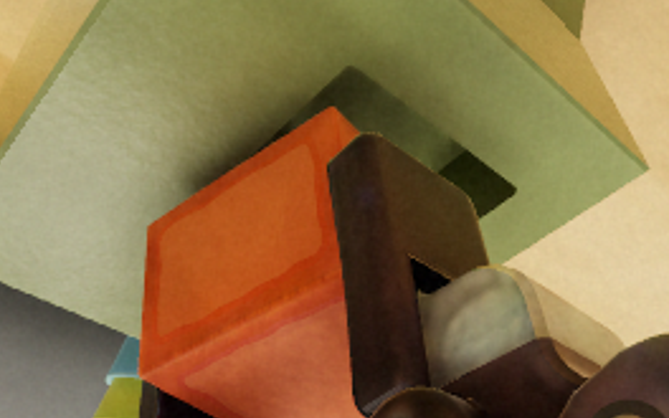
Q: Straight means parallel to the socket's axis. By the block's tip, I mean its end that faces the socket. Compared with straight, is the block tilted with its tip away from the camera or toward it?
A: It's tilted with its tip toward the camera.

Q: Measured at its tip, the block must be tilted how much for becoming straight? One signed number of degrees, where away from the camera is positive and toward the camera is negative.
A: +3°

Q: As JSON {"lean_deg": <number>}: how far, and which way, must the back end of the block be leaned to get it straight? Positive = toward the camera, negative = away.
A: {"lean_deg": 3}

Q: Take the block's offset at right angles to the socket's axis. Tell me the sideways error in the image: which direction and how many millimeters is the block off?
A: Left, 8 mm

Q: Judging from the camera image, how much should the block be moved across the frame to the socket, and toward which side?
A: 8 mm toward the right

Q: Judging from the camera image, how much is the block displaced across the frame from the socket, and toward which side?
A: 8 mm toward the left

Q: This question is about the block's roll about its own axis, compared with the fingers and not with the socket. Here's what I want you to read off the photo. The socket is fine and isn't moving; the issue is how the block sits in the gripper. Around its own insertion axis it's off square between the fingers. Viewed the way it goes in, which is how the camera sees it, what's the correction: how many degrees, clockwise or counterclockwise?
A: 11 degrees counterclockwise

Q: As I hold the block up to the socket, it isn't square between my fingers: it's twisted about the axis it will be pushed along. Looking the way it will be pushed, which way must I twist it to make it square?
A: Counterclockwise

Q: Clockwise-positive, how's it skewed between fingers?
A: +11°

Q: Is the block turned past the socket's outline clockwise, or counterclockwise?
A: clockwise

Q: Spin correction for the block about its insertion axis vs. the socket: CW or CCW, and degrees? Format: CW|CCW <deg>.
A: CCW 10
